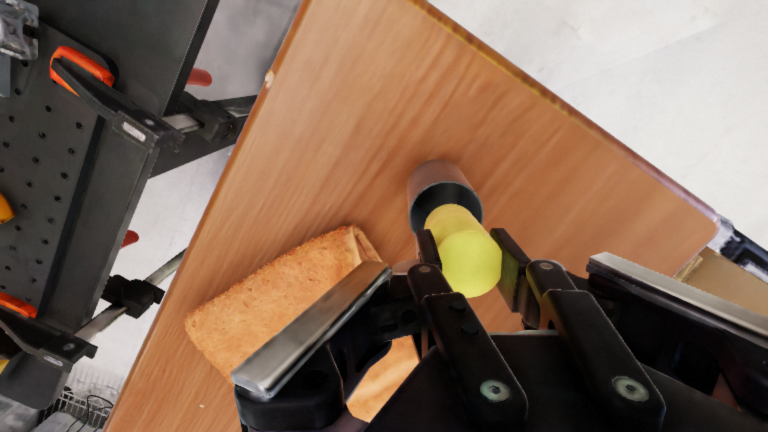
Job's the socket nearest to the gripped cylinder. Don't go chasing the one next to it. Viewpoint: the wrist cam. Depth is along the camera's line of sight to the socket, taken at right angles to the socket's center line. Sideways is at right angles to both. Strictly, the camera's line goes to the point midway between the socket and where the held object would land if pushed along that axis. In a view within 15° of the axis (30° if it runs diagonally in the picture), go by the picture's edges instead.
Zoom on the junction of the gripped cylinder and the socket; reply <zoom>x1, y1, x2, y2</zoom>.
<zoom>380, 150, 570, 340</zoom>
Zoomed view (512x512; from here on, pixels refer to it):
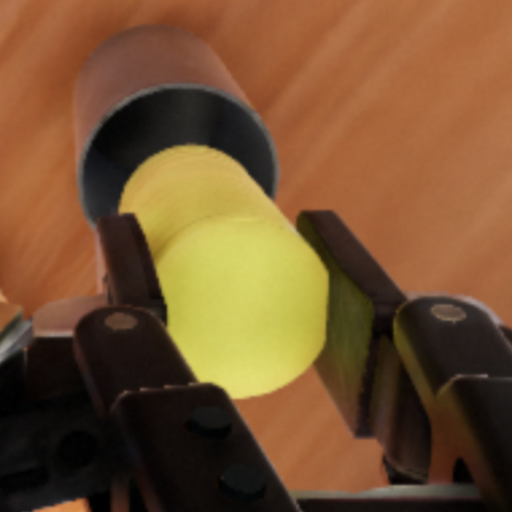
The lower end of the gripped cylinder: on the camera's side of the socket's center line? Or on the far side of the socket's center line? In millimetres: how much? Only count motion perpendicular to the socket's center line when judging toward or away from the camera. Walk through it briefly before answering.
Leading end at (188, 212), socket at (177, 179)
Gap along the axis ≈ 4.8 mm
Pushed straight in, it lands at (185, 203)
Its miss has a component of 24.9 px away from the camera
Scale that way ≈ 4.22 px/mm
Offset = 24.9 / 4.22 = 5.9 mm
Final answer: far side, 5.9 mm
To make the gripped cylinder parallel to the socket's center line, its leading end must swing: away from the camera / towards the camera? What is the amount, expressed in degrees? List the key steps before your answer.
If it were straight, the gripped cylinder would be seen about 24° from end-on
It's seen about 17° from end-on
Its tail end leans 24 - 17 = 7° towards the camera, so its leading end points away from the camera
Final answer: towards, 7°
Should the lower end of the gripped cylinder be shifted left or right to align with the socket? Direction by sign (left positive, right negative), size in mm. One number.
0.1
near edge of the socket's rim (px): (148, 93)
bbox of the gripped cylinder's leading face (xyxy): [119, 144, 258, 277]
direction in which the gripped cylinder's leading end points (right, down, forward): [0.05, -0.23, 0.97]
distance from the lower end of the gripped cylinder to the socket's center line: 5.9 mm
